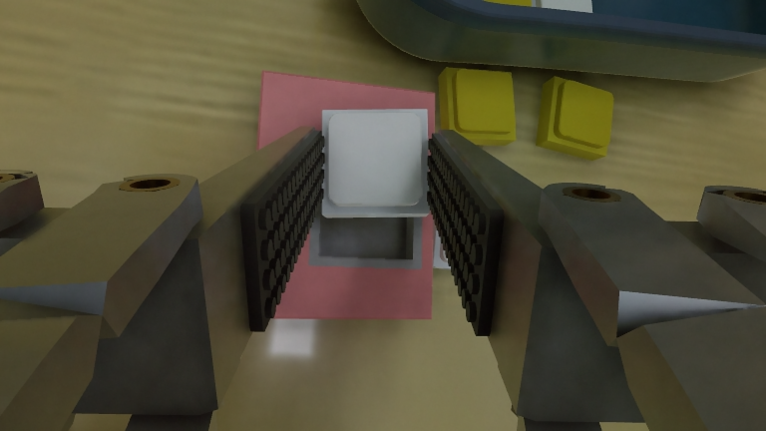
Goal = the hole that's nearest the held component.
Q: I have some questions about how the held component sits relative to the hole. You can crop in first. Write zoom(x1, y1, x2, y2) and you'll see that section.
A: zoom(190, 50, 480, 340)
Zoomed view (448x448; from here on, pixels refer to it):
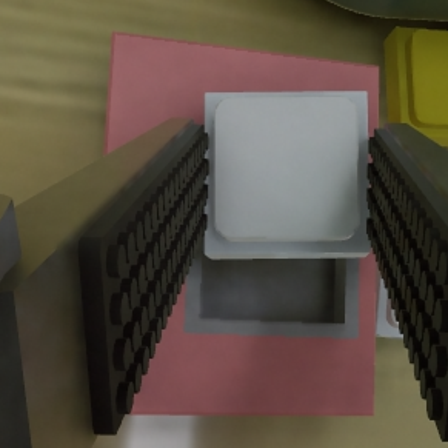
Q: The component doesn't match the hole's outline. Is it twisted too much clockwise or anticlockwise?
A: anticlockwise
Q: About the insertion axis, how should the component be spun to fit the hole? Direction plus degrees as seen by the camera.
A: CW 3°
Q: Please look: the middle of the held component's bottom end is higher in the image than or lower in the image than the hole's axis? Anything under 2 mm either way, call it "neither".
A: higher
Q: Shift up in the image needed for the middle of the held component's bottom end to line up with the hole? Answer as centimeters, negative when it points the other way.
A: -1.17
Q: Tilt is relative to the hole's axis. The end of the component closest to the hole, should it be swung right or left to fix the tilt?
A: It should be swung left.
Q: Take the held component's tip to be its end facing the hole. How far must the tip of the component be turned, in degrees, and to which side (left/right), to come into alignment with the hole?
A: 13 degrees, left
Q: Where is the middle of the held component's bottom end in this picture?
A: x=287, y=181
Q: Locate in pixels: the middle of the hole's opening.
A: x=276, y=247
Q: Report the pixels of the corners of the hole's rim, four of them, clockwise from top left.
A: x=206, y=169, x=347, y=182, x=344, y=324, x=199, y=318
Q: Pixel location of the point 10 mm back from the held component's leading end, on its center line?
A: x=286, y=170
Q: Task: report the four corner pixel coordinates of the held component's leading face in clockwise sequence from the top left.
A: x=210, y=107, x=362, y=106, x=365, y=257, x=210, y=259
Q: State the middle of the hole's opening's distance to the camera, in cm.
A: 15.1 cm
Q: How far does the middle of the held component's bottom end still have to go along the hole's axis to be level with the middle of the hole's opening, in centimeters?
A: Can't tell exactly when looking along the axis: roughly 0.40 to 2.00 cm. A side view would settle it.
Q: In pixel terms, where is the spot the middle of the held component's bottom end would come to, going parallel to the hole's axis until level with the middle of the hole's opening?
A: x=273, y=195
